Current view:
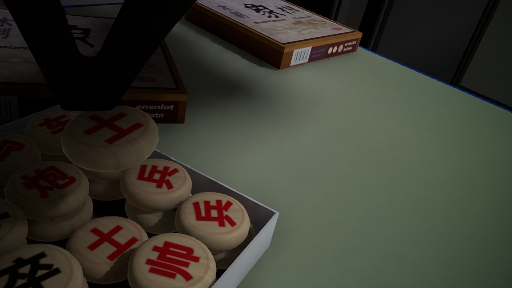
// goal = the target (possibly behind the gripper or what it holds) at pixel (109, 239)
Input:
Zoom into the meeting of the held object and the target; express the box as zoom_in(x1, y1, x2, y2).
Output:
zoom_in(0, 70, 200, 270)
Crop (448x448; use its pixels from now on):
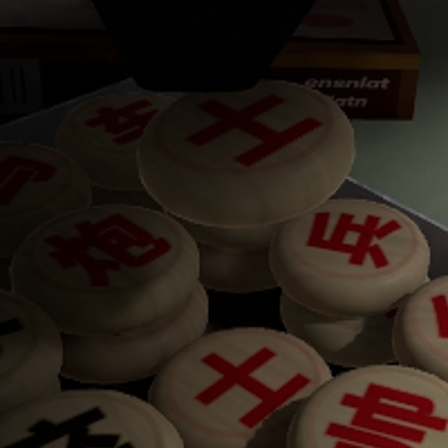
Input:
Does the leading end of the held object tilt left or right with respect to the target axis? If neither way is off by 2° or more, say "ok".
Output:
right
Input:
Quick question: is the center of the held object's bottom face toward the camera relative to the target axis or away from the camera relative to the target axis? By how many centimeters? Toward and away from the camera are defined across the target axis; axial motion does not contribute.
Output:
away, 0.26 cm
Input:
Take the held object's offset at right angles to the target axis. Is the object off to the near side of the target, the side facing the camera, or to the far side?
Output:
far
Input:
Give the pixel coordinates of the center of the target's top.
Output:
[244, 379]
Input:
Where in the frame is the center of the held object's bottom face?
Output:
[252, 174]
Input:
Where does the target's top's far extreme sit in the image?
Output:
[246, 322]
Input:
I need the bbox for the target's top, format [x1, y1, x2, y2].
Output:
[153, 322, 330, 445]
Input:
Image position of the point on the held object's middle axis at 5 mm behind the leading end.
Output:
[248, 143]
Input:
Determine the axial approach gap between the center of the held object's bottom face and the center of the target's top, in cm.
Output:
3.51 cm
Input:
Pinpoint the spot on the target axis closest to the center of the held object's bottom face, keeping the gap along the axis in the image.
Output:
[250, 185]
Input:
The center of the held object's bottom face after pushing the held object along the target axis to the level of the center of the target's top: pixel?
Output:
[247, 367]
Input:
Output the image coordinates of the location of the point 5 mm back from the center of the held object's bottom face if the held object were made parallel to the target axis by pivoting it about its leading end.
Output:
[253, 142]
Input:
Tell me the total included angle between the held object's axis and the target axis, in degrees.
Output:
7.7°
